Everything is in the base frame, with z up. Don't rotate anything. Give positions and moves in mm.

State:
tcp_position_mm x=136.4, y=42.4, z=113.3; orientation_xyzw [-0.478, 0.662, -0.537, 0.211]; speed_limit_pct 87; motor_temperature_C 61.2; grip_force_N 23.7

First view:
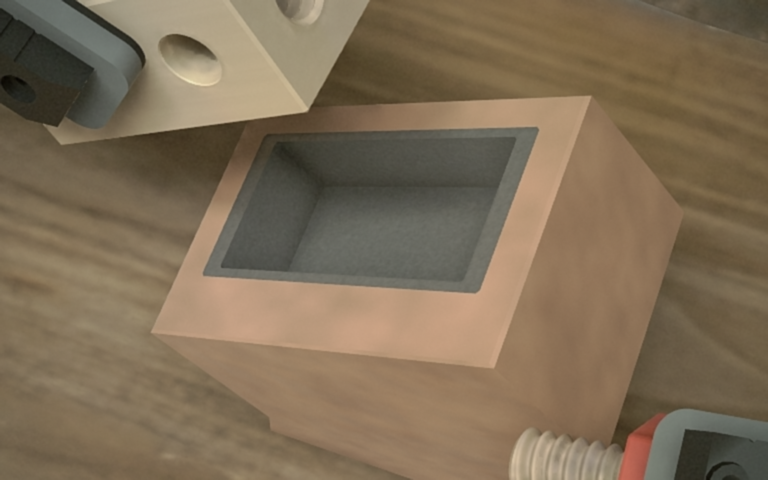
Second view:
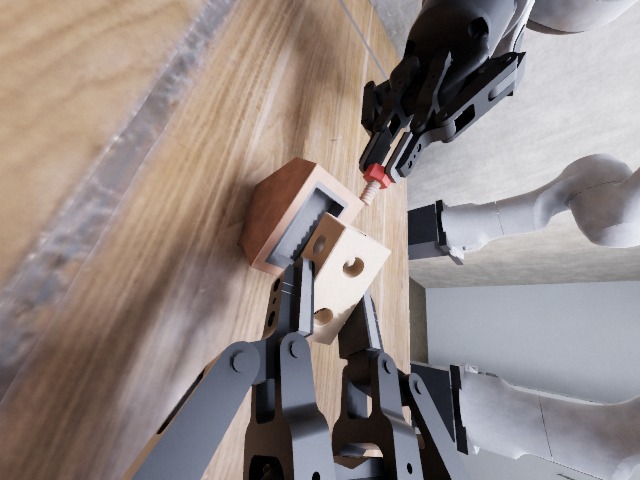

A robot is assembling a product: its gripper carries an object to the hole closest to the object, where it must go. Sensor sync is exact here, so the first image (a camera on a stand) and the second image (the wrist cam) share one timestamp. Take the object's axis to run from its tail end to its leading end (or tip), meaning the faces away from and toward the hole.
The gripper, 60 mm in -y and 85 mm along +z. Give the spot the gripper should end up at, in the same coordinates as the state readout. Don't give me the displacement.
x=136.4, y=-17.6, z=198.3
